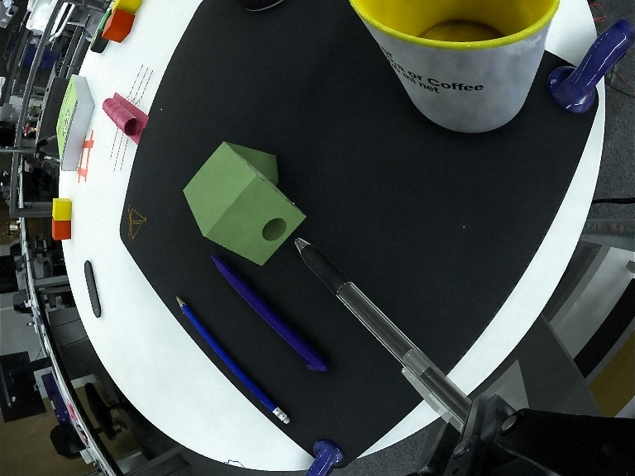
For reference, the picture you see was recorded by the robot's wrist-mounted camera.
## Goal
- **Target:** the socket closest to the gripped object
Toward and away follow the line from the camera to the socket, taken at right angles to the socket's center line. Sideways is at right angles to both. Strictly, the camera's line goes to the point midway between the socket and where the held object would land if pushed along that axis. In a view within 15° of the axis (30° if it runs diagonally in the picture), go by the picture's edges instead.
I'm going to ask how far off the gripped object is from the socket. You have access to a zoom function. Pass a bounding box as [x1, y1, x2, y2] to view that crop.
[250, 180, 350, 280]
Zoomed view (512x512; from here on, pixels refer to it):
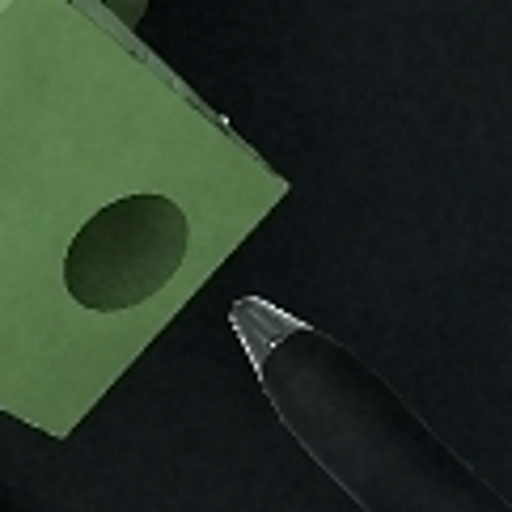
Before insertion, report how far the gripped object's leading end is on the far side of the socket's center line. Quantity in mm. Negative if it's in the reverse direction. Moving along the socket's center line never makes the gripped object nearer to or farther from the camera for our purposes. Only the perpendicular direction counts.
4.1
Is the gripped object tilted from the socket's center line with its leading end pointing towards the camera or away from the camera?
towards
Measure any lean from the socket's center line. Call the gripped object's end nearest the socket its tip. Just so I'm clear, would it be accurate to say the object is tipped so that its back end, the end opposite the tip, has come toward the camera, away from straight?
No
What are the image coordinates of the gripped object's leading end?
(243, 307)
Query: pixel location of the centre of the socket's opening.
(127, 253)
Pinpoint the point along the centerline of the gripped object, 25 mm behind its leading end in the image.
(385, 457)
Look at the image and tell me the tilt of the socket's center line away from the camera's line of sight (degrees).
45°
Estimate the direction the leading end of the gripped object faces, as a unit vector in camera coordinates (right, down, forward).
[-0.60, -0.59, 0.55]
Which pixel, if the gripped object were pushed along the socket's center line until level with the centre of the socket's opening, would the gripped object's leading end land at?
(182, 240)
